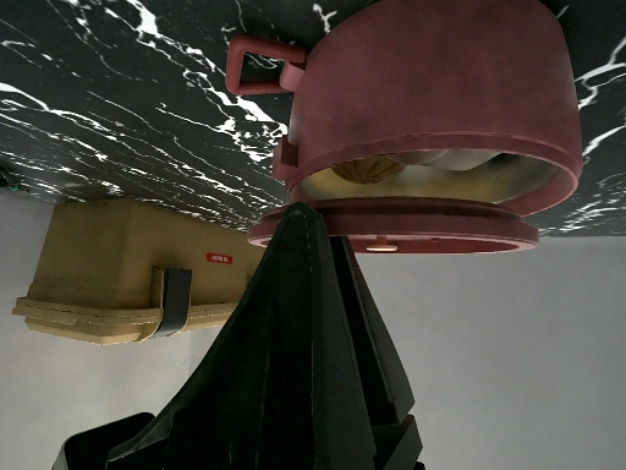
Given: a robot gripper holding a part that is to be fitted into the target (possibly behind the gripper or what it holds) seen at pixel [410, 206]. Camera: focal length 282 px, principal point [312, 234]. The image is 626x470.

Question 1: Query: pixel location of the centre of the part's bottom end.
[377, 224]

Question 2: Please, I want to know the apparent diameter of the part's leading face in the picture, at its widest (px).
260 px

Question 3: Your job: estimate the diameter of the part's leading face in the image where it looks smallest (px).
40 px

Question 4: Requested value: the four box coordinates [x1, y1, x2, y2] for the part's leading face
[260, 196, 519, 236]

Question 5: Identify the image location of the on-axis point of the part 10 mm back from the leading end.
[377, 241]

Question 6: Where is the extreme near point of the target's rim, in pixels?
[422, 150]

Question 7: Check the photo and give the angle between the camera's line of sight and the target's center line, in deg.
74°

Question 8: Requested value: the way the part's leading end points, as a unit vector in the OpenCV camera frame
[0.03, -0.99, 0.10]

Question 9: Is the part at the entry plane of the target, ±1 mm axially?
no

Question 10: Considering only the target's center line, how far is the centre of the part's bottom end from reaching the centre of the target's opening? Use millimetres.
11 mm

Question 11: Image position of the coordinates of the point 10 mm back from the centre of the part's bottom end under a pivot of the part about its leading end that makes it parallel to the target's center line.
[376, 241]

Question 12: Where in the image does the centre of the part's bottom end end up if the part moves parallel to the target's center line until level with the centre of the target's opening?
[377, 205]

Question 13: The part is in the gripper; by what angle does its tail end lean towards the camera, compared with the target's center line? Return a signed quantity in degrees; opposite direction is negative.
-4
